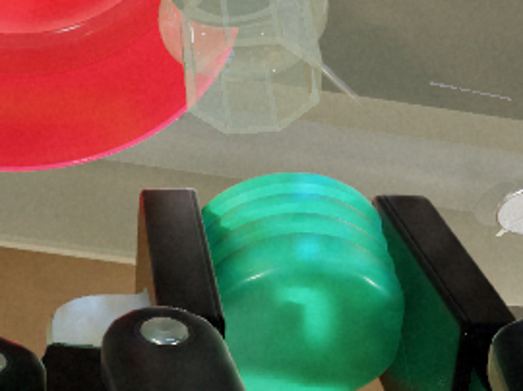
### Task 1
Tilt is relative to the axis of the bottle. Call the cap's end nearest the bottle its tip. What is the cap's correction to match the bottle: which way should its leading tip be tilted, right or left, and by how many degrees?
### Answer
Right, 1.6 degrees
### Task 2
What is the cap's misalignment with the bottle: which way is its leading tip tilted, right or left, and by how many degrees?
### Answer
Left, 1.6 degrees
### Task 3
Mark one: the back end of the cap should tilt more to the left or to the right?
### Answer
left
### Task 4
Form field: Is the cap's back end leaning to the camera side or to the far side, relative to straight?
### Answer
The back end leans 8.3° to the camera side.
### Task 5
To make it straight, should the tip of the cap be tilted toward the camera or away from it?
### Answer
The tip should be tilted 8.3° toward the camera.
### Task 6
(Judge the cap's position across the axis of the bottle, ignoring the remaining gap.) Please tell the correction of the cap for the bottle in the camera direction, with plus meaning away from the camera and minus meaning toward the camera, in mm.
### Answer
-2.3 mm
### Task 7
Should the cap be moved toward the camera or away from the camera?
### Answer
toward the camera
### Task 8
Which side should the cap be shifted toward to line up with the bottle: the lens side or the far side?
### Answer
the lens side
